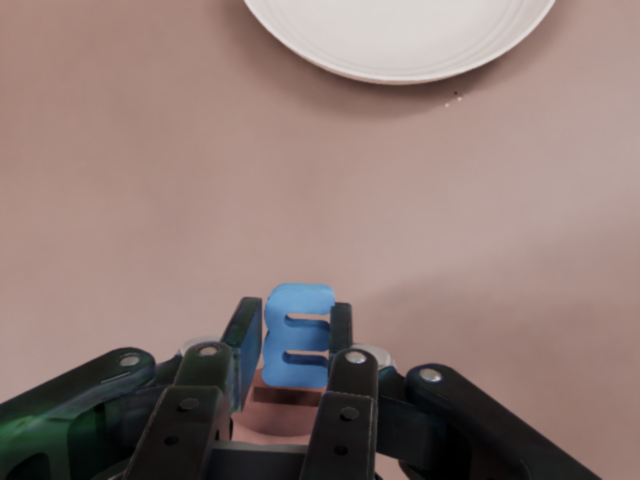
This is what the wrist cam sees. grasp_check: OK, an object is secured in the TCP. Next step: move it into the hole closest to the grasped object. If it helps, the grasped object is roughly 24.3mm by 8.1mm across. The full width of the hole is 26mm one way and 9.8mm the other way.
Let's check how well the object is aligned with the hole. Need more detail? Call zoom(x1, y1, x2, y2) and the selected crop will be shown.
zoom(170, 240, 360, 430)
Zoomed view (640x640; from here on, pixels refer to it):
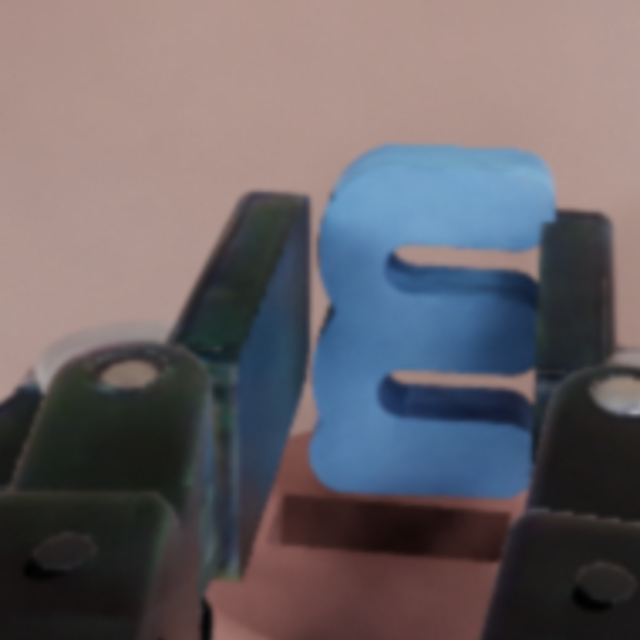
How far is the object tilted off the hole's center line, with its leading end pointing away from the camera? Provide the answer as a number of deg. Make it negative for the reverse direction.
-1
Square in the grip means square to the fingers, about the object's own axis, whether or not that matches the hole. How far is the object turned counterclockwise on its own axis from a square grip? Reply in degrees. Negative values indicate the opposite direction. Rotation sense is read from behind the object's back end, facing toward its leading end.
1
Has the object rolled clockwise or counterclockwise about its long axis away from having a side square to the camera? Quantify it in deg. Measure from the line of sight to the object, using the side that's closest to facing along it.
clockwise, 2°
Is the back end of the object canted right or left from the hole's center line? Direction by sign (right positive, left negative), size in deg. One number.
0
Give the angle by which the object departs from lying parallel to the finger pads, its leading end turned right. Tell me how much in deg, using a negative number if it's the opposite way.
-2
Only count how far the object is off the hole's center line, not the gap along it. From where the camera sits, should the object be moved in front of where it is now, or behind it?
behind
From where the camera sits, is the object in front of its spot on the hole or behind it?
in front
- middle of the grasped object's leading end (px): (421, 479)
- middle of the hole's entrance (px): (391, 527)
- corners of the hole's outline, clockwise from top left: (282, 494), (511, 512), (507, 563), (265, 543)
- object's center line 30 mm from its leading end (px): (439, 215)
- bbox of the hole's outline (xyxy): [265, 494, 511, 563]
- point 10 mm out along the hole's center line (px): (395, 445)
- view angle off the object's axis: 61°
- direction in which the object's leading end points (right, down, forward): [-0.07, 0.98, 0.21]
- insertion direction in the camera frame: [-0.06, 0.97, 0.23]
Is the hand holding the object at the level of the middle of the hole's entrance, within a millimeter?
no
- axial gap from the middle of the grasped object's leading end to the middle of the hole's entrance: 7 mm
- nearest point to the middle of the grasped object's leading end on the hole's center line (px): (394, 470)
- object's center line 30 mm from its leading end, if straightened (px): (436, 218)
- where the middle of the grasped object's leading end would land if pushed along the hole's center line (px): (418, 537)
